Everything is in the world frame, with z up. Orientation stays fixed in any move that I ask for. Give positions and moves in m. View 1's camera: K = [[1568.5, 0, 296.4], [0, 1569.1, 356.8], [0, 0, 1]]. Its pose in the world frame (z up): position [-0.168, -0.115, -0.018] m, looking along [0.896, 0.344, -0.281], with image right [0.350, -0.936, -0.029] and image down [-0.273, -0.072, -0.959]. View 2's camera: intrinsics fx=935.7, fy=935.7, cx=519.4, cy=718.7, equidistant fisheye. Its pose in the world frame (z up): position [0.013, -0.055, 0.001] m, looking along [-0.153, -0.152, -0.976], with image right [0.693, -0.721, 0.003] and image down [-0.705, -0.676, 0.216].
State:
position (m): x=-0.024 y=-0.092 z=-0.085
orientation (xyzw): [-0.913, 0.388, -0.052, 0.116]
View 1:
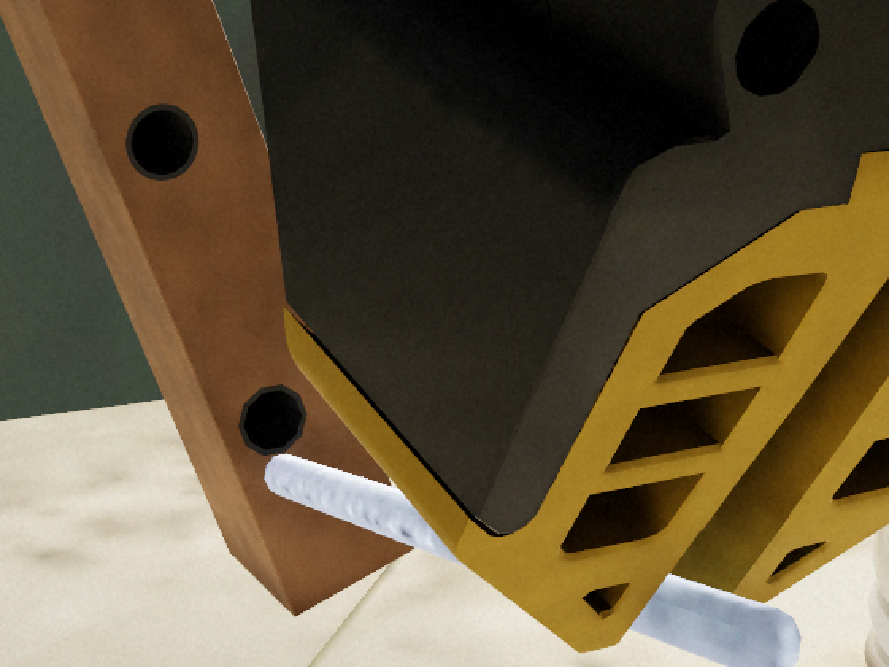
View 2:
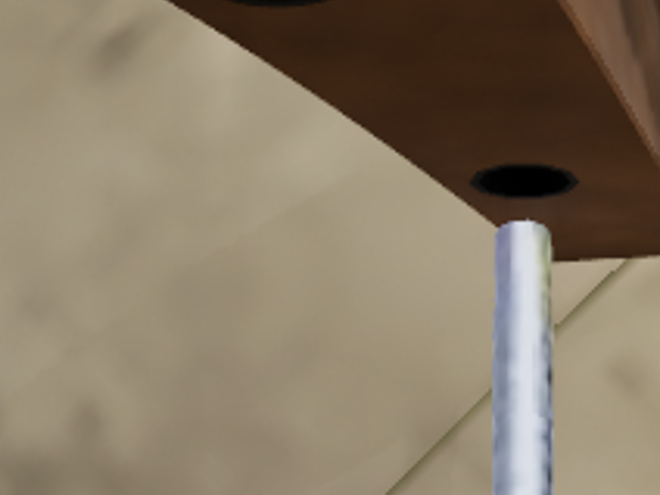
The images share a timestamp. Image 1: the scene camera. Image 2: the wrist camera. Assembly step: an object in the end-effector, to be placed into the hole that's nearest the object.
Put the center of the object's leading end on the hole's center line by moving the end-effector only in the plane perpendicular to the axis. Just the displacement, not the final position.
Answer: x=0.000 y=0.000 z=0.008
